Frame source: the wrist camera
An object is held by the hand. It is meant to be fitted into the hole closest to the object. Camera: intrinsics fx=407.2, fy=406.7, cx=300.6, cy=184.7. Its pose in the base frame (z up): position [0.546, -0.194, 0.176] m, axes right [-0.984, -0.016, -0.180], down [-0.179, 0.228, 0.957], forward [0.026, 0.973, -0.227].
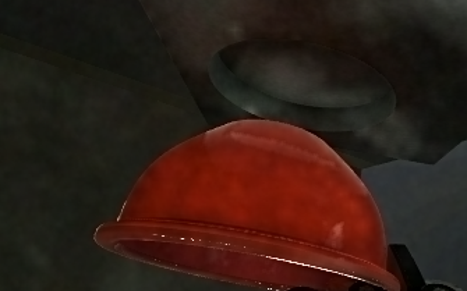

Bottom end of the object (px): (275, 147)
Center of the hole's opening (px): (301, 94)
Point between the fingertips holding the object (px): (375, 265)
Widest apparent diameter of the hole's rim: 191 px
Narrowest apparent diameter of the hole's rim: 86 px
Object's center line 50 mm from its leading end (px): (251, 266)
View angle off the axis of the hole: 65 deg
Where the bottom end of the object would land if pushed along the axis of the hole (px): (286, 92)

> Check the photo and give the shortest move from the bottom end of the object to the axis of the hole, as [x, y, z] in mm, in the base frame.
[-6.4, -0.3, 0.0]

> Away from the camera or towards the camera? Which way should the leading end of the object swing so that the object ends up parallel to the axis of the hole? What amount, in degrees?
Towards, 6 deg

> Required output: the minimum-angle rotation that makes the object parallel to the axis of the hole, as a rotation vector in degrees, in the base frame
[-6, 1, 0]

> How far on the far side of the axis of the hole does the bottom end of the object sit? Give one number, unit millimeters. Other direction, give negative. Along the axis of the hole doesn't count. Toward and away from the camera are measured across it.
+1

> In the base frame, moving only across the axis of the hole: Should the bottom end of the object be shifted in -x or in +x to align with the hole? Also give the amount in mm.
-x, 6 mm
